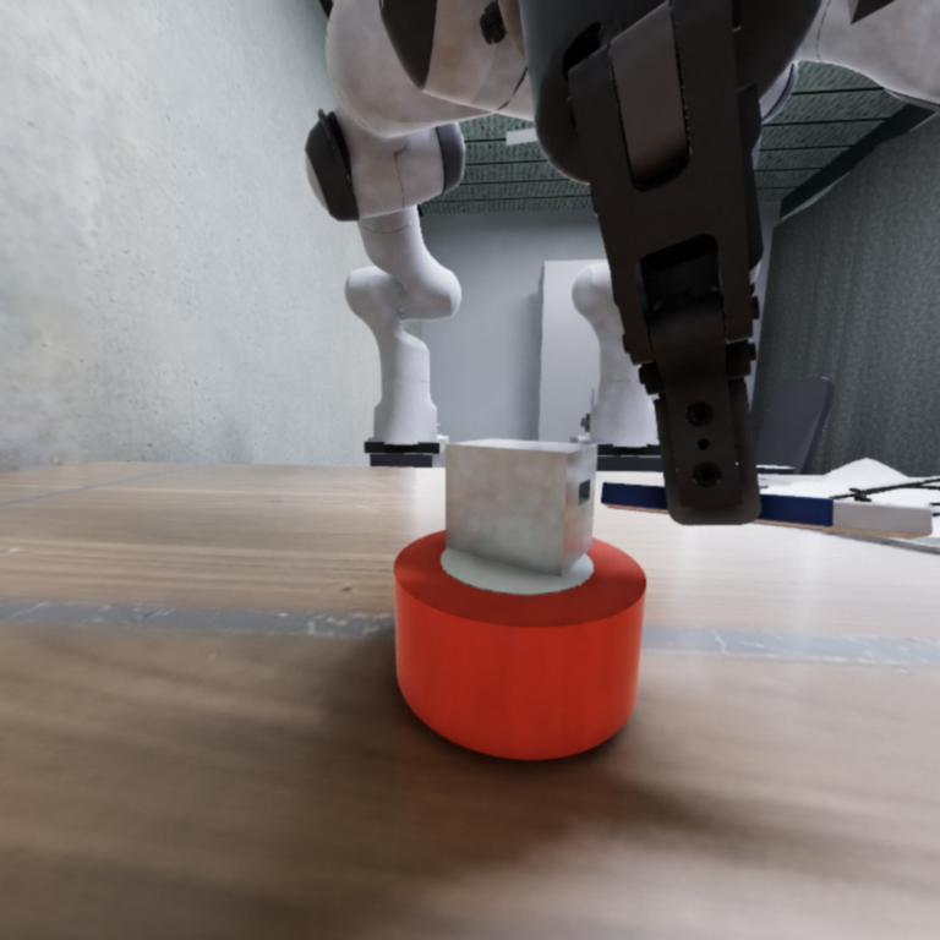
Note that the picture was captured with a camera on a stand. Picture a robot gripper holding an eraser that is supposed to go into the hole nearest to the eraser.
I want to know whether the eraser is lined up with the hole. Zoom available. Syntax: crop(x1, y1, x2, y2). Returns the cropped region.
crop(550, 420, 680, 550)
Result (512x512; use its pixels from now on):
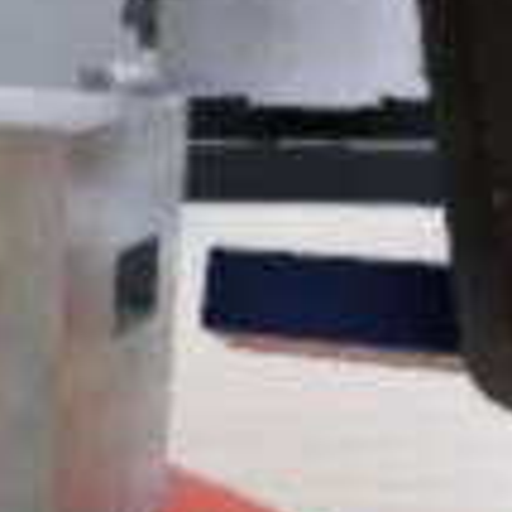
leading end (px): [218, 298]
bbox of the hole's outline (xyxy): [111, 231, 160, 342]

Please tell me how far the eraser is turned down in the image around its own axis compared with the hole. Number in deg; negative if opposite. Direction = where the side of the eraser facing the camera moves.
-21

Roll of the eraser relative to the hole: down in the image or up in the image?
up

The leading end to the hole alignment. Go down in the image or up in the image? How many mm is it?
0 mm
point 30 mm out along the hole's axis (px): [497, 330]
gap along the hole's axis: 8 mm
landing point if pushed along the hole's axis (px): [131, 287]
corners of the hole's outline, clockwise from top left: [116, 252], [160, 231], [155, 314], [111, 342]
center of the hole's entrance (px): [136, 284]
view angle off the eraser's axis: 77°
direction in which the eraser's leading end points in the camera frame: [-0.83, -0.06, 0.55]
